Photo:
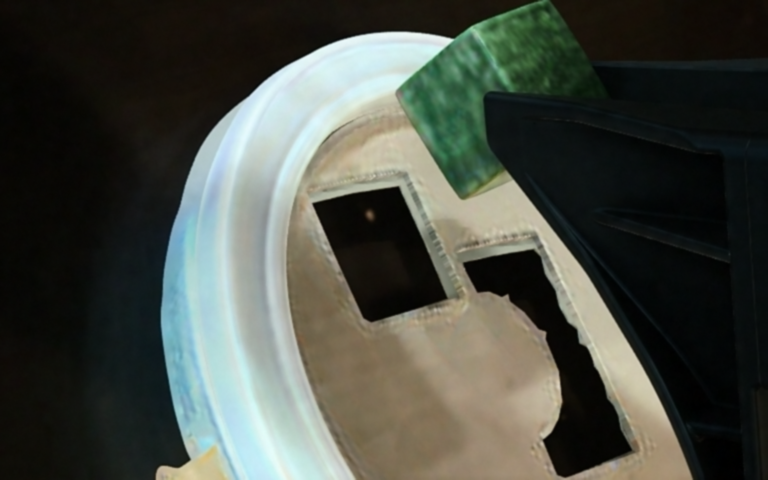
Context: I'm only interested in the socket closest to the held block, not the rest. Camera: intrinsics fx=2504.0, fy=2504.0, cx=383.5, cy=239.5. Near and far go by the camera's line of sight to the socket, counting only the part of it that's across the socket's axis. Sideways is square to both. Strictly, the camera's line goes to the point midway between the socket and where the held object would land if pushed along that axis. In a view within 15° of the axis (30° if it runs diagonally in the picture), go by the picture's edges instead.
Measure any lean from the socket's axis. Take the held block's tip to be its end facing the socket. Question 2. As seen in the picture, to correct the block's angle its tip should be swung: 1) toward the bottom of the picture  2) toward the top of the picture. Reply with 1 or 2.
2
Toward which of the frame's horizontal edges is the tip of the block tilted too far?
Toward the bottom edge
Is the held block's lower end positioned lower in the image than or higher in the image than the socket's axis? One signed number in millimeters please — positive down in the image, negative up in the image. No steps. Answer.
-11
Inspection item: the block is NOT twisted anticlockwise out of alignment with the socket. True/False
False
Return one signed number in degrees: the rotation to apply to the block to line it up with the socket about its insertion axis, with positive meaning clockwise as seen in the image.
6.3
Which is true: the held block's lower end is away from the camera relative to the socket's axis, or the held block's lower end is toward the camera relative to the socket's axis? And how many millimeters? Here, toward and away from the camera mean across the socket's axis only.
Toward, 5 mm
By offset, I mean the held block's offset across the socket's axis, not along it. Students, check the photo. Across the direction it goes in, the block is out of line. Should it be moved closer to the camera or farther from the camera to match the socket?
Farther
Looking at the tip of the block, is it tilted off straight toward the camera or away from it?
Away
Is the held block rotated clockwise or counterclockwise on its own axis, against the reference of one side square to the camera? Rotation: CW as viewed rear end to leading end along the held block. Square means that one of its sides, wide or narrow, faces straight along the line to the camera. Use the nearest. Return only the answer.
Clockwise
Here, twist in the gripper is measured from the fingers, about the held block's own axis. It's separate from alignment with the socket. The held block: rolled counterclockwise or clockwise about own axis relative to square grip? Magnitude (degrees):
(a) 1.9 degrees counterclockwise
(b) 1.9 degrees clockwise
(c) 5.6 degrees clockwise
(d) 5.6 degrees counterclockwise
a
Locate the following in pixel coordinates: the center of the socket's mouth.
(385, 244)
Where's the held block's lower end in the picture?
(464, 132)
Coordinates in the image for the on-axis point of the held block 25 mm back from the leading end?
(534, 76)
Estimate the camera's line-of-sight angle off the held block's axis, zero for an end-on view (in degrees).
51.0 degrees
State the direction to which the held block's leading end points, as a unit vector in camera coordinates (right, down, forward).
[-0.59, 0.46, 0.67]
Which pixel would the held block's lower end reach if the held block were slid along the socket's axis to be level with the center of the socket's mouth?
(348, 211)
